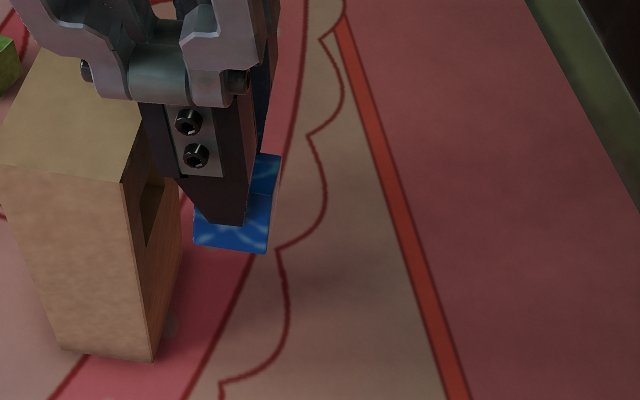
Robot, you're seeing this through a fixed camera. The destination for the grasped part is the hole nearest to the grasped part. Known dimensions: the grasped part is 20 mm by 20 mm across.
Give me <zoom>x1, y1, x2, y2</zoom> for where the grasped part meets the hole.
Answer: <zoom>100, 80, 320, 300</zoom>
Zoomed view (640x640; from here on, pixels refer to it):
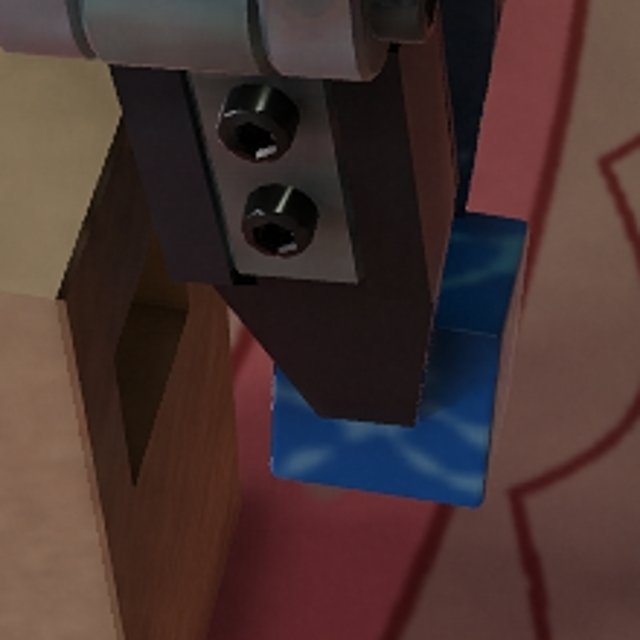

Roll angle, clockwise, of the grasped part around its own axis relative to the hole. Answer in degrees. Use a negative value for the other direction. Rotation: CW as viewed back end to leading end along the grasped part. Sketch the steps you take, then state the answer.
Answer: Across its leading end, its midline runs from (291, 415) to (298, 240)
Matched to the hole, that would run from (298, 391) to (291, 263)
So it's rolled about 18° clockwise
So: 18

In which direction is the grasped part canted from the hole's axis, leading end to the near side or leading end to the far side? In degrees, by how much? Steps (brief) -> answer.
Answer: If it were straight, the grasped part would be seen about 82° from end-on
It's seen about 81° from end-on
Its back end leans 82 - 81 = 1° to the near side, so its leading end points to the far side
So: far side, 1°

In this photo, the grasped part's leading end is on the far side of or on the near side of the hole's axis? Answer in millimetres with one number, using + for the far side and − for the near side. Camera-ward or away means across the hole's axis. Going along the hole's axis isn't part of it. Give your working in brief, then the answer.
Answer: Leading end at (294, 330), hole at (154, 331)
Gap along the axis ≈ 13.6 mm
Pushed straight in, it lands at (149, 307)
Its miss has a component of 8.4 px to the near side
Scale that way ≈ 2.21 px/mm
Offset = 8.4 / 2.21 = 3.8 mm
So: -3.8

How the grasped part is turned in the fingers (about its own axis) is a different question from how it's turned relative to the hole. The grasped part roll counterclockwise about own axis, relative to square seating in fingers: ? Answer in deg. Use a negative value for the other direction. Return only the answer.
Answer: -17

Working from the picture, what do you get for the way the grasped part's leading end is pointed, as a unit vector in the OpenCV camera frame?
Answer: [-0.99, -0.15, -0.01]
